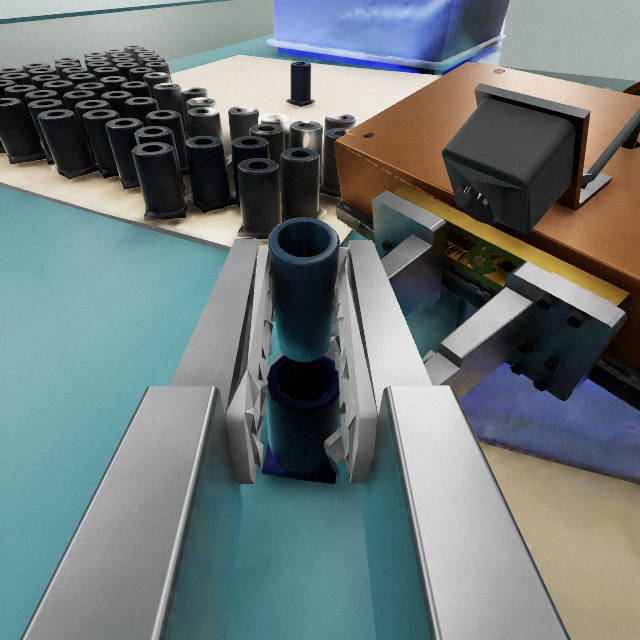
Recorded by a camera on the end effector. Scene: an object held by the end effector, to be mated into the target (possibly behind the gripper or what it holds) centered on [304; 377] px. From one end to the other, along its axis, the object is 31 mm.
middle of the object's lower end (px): (304, 340)
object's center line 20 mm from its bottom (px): (304, 282)
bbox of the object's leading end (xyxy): [277, 319, 330, 363]
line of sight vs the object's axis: 34°
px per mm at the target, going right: 4.1
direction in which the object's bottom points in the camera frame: [-0.03, 0.61, 0.79]
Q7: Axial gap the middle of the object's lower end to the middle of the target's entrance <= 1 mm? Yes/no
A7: no
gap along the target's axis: 8 mm
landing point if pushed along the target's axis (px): (303, 364)
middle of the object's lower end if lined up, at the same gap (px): (305, 353)
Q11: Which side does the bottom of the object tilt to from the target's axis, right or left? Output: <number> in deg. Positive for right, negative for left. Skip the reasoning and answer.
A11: 0
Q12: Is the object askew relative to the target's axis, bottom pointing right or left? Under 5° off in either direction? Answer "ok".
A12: ok
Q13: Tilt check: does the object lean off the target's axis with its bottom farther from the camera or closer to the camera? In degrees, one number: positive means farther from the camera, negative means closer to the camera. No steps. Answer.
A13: 11
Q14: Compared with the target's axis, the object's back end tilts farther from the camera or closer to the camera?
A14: closer
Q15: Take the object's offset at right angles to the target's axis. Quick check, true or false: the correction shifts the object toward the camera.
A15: True
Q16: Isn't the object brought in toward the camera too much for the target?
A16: No
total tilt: 11°
